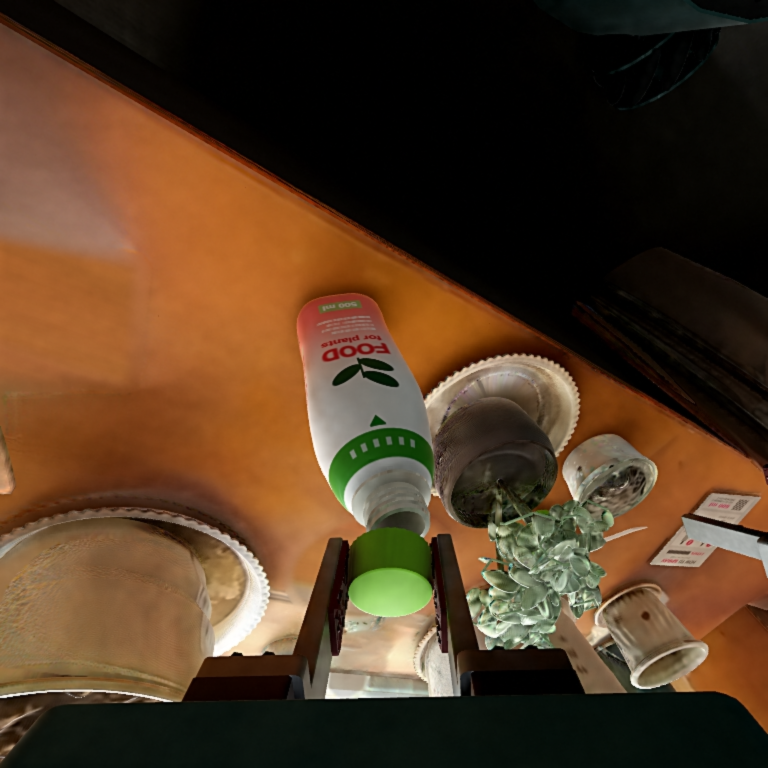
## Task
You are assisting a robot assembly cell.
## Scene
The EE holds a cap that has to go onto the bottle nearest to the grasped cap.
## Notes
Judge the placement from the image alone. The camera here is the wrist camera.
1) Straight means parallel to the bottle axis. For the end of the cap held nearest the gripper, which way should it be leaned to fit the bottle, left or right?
right
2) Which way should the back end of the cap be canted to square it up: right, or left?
It should be canted right.
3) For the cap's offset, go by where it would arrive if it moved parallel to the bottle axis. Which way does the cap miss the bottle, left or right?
left
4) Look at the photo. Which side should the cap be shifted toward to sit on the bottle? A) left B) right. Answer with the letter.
B
